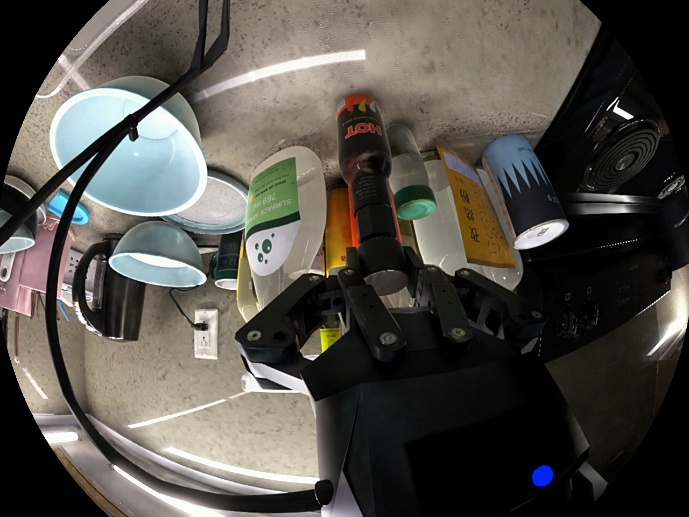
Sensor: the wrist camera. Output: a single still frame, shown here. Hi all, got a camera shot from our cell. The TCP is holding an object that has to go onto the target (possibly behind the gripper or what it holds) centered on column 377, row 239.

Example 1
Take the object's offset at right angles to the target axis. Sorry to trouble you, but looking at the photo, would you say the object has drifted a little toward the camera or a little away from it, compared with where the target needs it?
toward
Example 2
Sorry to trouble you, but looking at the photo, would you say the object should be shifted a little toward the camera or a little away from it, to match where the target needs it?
away
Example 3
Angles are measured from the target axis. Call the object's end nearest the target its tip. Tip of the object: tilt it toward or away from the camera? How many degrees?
Toward, 18°
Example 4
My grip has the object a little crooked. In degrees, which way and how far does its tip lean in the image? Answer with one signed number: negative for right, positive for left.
2°
